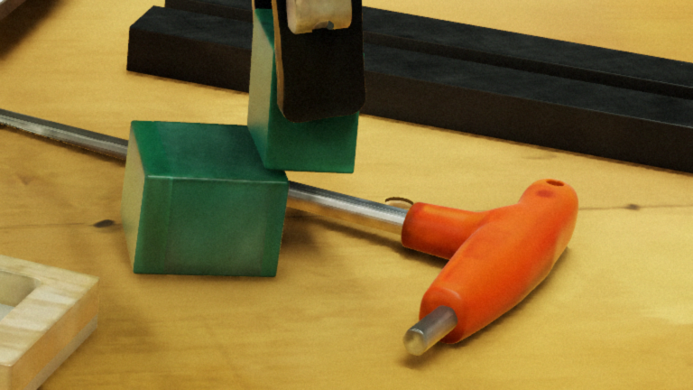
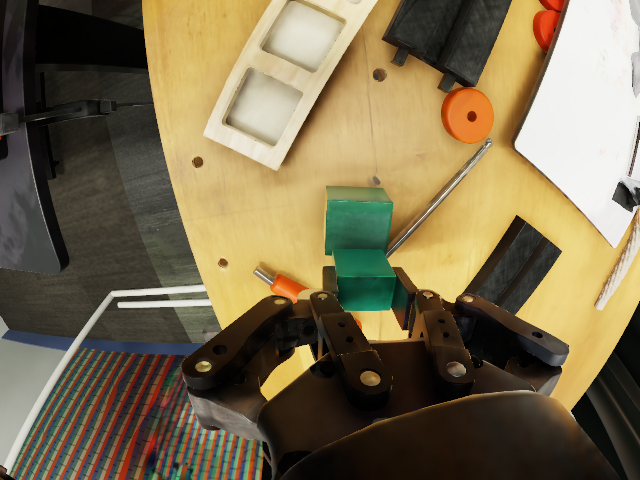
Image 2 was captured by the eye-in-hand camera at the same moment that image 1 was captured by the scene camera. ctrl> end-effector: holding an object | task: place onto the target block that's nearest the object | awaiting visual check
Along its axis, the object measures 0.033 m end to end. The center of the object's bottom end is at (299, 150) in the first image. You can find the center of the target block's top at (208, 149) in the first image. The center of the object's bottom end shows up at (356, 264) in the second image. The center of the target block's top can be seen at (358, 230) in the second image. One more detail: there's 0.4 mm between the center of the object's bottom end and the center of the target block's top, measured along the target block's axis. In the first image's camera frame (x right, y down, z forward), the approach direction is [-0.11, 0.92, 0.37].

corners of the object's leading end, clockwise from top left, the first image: (246, 126), (331, 129), (354, 174), (264, 171)
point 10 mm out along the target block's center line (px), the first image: (212, 113)
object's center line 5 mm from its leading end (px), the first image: (301, 132)
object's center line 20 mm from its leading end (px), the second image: (359, 282)
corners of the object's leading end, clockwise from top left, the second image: (332, 248), (382, 249), (378, 280), (330, 279)
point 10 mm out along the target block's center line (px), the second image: (360, 237)
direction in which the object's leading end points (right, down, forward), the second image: [0.00, -0.45, 0.89]
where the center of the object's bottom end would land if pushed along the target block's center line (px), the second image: (356, 264)
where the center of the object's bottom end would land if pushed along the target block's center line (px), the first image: (298, 151)

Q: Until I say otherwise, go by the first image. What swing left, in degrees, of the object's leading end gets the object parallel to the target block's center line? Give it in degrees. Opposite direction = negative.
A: -1

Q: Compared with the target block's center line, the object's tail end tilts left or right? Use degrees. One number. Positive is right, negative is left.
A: +1

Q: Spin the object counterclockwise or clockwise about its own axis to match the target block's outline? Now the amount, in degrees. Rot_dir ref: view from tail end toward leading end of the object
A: 1° clockwise

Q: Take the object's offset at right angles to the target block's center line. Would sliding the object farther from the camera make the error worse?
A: Yes

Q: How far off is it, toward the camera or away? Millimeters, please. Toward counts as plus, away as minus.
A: -5.0 mm

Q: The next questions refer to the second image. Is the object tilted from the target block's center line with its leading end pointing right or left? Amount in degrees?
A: 0°

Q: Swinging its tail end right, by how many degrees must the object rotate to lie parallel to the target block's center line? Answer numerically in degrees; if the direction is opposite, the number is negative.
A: 0
